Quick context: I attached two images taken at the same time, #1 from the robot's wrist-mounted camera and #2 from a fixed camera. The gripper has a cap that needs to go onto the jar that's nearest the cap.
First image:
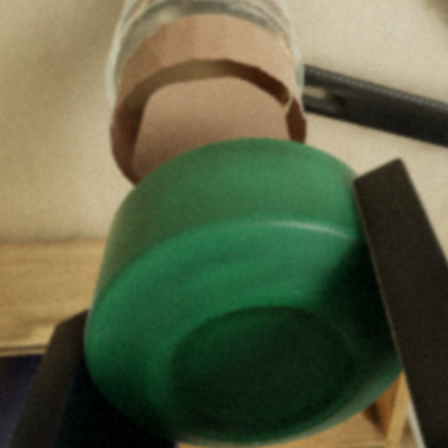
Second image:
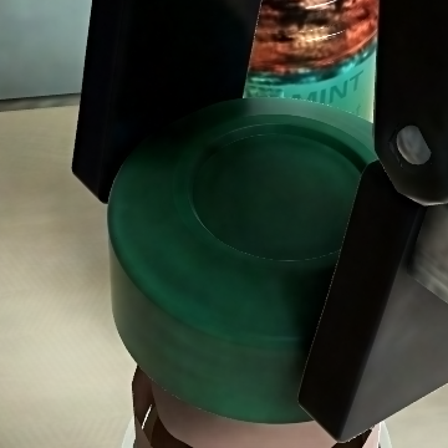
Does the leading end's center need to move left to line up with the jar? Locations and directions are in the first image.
Yes
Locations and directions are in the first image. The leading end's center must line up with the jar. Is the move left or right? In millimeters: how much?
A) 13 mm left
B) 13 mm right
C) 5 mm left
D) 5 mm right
C
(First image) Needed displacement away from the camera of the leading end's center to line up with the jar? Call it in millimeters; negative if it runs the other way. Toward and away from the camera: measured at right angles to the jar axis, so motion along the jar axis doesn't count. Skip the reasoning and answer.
0
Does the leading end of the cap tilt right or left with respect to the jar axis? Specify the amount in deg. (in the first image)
Left, 0.4°
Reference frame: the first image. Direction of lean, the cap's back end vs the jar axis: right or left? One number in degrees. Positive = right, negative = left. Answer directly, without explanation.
0.4
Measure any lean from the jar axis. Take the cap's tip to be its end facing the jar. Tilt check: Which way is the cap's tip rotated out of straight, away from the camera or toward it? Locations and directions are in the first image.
The tip is rotated 3.6° away from the camera.
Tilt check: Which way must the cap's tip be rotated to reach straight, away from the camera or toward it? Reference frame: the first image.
The tip must be rotated 3.6° toward the camera.
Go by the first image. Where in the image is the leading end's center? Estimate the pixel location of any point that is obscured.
[248, 249]
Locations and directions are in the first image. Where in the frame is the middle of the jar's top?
[212, 145]
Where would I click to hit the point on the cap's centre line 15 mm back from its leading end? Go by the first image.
[256, 341]
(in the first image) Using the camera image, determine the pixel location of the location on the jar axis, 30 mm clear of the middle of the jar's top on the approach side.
[214, 289]
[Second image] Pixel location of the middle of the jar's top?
[258, 380]
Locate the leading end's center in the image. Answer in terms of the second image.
[270, 295]
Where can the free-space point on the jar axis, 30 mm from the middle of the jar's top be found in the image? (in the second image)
[260, 235]
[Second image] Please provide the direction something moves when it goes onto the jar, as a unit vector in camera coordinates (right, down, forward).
[-0.06, 0.75, 0.66]
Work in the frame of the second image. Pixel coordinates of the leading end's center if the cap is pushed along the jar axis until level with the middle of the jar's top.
[268, 408]
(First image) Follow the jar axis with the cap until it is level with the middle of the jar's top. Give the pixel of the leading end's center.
[239, 142]
